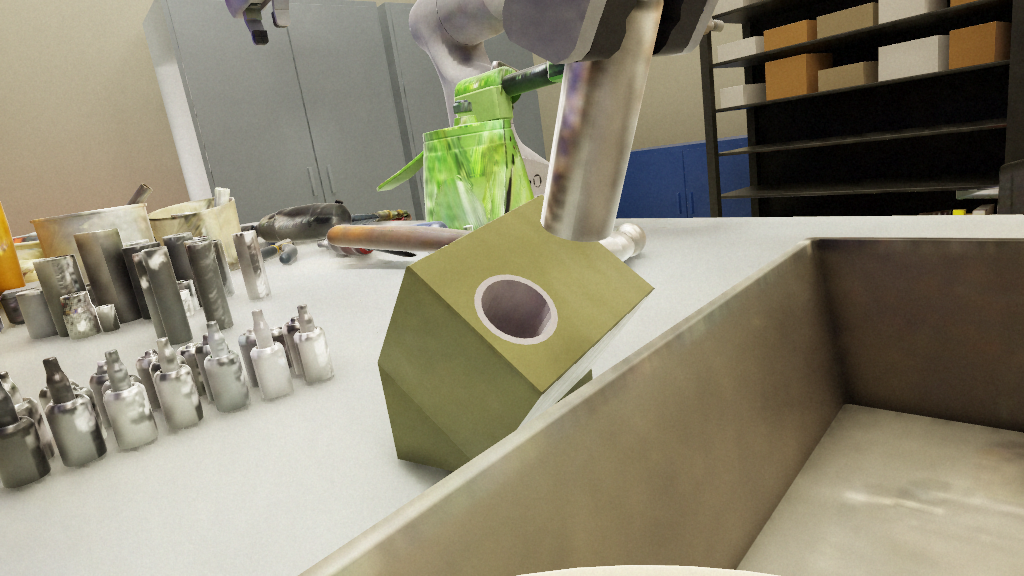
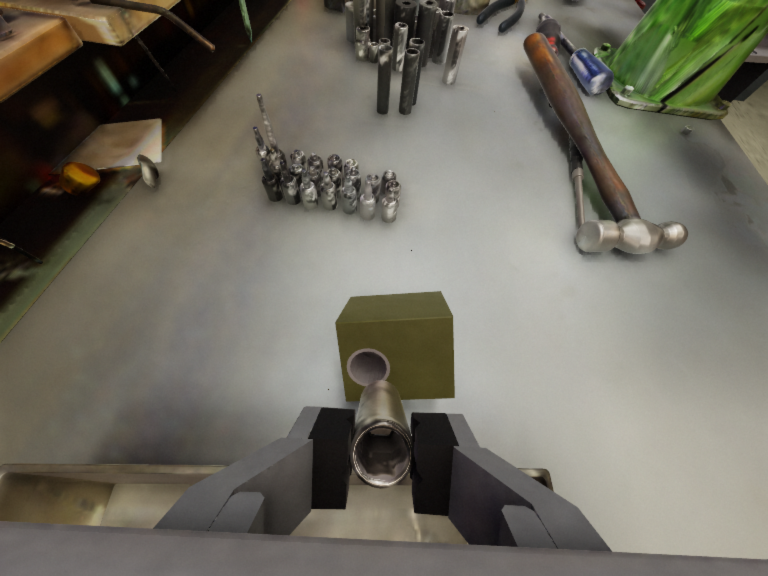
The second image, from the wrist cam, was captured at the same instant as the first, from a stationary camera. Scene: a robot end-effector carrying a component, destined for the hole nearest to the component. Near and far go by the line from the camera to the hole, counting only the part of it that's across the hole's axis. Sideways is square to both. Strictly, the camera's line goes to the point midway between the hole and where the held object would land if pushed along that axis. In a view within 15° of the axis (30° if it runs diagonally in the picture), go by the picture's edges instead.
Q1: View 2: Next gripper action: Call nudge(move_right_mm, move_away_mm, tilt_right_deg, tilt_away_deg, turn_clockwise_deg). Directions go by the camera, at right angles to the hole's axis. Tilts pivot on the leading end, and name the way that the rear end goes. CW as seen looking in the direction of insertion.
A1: nudge(-8.1, 1.4, -1, 22, 0)
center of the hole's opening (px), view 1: (516, 307)
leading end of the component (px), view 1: (576, 227)
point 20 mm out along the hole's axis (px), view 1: (545, 255)
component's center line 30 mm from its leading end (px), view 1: (600, 97)
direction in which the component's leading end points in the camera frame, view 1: [-0.12, 0.87, 0.49]
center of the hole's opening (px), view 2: (368, 367)
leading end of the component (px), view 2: (380, 399)
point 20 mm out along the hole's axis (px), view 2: (363, 391)
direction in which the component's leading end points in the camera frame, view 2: [-0.02, 0.11, 0.99]
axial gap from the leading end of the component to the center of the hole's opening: 0.0257 m
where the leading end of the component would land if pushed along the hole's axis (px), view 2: (383, 368)
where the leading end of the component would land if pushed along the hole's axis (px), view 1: (536, 295)
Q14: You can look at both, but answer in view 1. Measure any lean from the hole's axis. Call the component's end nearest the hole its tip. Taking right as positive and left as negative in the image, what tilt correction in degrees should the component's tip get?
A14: -18°
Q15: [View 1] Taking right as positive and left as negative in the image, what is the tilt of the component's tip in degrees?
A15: 18°
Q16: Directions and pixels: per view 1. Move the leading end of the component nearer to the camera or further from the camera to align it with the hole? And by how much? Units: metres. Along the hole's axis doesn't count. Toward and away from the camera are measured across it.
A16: nearer, 0.0077 m
